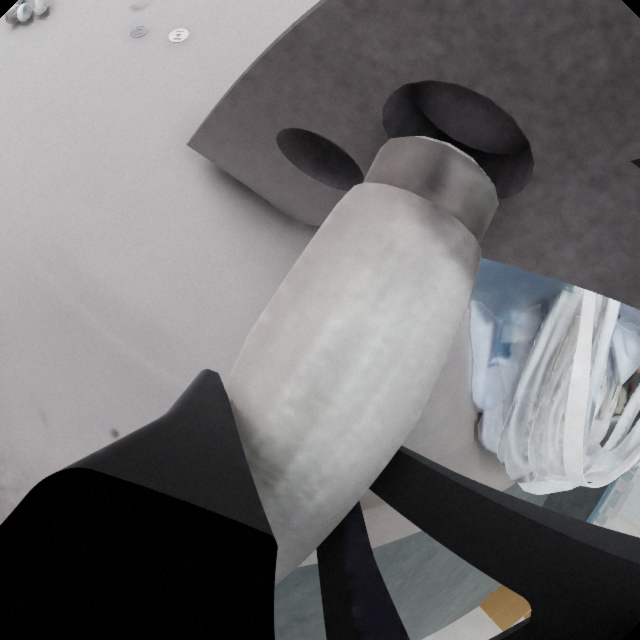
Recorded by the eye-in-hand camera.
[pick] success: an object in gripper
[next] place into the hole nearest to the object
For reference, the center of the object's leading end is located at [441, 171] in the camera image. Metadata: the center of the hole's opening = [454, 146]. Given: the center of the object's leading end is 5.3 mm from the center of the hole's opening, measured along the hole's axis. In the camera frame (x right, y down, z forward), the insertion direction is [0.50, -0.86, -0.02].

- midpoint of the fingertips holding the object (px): [269, 416]
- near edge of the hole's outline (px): [481, 93]
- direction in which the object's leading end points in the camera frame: [0.47, -0.88, -0.09]
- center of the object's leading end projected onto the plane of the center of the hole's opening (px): [451, 152]

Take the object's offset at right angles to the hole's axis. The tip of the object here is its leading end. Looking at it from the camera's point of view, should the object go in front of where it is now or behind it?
front

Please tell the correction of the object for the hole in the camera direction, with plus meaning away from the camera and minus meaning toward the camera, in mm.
-1.8 mm

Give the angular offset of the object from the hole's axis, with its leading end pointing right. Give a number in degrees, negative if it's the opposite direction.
-1

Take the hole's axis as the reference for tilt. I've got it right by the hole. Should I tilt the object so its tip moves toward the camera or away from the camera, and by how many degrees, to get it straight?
Tip away from the camera, 4°

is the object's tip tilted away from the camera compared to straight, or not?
no
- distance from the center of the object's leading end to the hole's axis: 0.18 cm
